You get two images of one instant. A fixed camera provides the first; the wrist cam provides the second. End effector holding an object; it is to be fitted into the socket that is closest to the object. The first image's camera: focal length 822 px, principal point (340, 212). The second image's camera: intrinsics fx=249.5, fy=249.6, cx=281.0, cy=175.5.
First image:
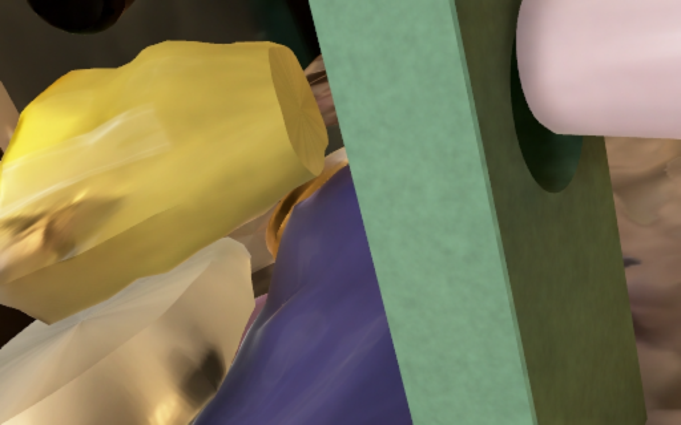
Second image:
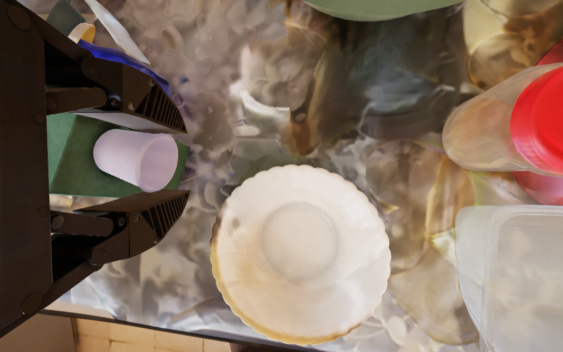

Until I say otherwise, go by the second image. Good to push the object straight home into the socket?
Not yet. Shift the object 8.0 mm away from the camera. Then push it straight in.
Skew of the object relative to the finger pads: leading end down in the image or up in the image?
up
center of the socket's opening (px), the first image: (550, 97)
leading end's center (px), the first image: (546, 56)
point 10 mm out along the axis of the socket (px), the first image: (601, 91)
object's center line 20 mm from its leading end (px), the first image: (653, 41)
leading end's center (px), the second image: (111, 150)
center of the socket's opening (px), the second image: (119, 153)
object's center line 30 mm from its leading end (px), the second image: (150, 160)
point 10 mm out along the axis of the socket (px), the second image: (131, 156)
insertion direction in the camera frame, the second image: [-0.96, -0.24, 0.14]
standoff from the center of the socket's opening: 0.3 mm
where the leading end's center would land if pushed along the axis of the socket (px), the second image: (111, 150)
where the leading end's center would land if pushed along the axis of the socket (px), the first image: (544, 56)
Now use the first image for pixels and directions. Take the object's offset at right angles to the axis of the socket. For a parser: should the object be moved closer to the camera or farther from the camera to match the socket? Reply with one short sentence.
It should be moved farther from the camera.
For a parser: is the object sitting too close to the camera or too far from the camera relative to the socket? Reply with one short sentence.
It is too close to the camera.
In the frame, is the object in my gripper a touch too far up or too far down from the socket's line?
up
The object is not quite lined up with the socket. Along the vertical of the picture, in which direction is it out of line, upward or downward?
Upward
